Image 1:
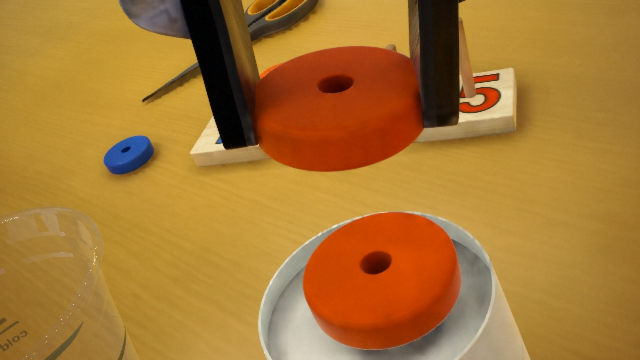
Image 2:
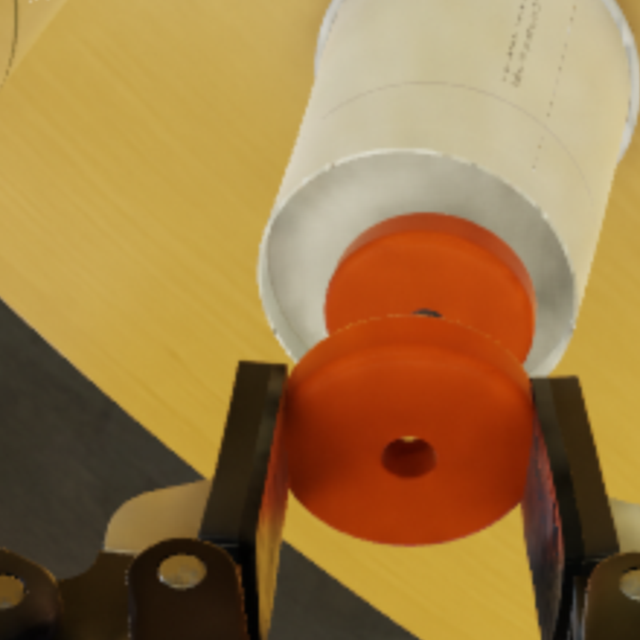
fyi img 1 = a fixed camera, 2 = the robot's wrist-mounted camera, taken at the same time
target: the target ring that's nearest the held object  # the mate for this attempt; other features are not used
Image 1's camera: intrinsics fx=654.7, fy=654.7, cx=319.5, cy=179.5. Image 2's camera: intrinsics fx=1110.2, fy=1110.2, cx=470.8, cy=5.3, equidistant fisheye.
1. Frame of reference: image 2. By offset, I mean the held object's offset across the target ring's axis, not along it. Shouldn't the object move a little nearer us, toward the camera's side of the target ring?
No
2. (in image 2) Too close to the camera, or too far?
Too close.
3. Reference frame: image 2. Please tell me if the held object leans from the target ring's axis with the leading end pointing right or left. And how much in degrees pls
8.9° left
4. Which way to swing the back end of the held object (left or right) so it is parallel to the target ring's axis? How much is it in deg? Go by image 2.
8.9° left
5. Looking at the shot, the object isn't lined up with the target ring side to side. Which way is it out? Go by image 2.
Right
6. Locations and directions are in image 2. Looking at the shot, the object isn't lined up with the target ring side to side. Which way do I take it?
Left
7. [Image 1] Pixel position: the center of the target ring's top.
[375, 261]
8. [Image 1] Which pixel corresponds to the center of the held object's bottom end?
[341, 123]
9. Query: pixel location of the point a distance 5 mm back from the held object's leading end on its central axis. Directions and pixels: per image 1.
[338, 103]
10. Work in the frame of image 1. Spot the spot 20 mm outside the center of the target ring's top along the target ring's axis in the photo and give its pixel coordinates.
[352, 198]
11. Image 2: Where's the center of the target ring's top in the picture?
[426, 328]
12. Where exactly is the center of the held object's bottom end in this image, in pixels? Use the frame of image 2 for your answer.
[408, 415]
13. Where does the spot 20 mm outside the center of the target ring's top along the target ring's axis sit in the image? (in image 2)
[408, 396]
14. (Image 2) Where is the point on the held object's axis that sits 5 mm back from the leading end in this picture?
[409, 437]
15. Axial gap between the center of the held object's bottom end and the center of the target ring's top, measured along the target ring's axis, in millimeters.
34.4 mm
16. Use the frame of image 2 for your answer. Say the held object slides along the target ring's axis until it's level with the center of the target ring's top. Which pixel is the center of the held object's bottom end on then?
[440, 292]
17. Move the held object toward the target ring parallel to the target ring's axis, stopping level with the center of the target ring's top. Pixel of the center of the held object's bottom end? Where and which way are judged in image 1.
[381, 237]
